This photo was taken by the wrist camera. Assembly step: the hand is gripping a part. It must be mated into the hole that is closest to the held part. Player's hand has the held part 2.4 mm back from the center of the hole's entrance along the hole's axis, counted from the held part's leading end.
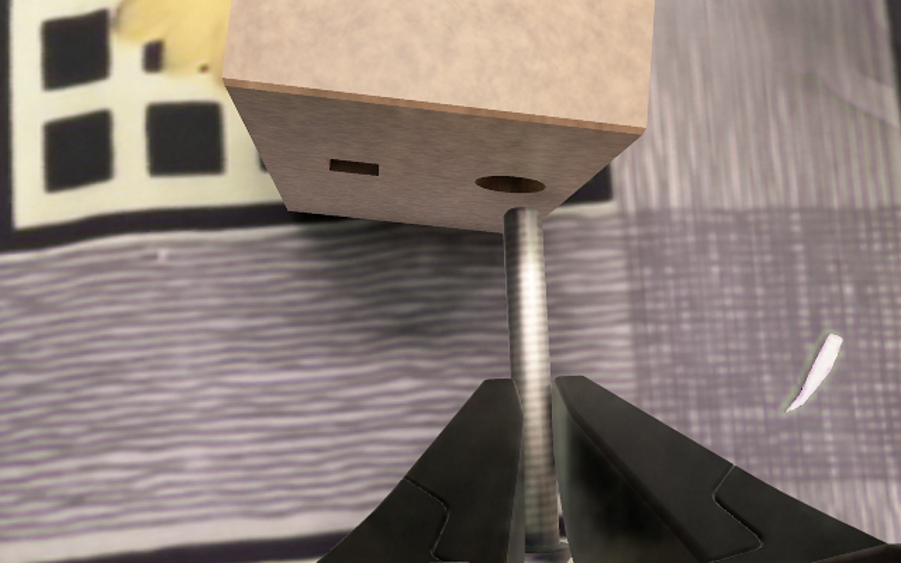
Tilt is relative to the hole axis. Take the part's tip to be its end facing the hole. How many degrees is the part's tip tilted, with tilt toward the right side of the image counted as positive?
-7°

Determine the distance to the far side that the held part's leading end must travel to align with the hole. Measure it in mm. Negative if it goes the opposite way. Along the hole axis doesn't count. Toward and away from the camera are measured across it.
-5.0

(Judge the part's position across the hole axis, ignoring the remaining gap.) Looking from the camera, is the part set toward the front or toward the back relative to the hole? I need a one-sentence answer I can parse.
It is set toward the back.

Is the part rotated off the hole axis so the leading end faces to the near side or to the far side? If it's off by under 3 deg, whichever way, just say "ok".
ok
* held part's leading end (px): (521, 210)
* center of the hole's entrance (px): (510, 184)
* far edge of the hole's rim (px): (509, 192)
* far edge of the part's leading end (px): (521, 214)
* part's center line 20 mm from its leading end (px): (529, 351)
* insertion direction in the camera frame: [0.09, -0.99, 0.11]
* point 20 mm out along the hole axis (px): (498, 331)
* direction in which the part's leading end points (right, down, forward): [-0.04, -0.99, 0.14]
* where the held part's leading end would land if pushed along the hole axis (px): (522, 193)
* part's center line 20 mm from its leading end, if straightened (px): (510, 351)
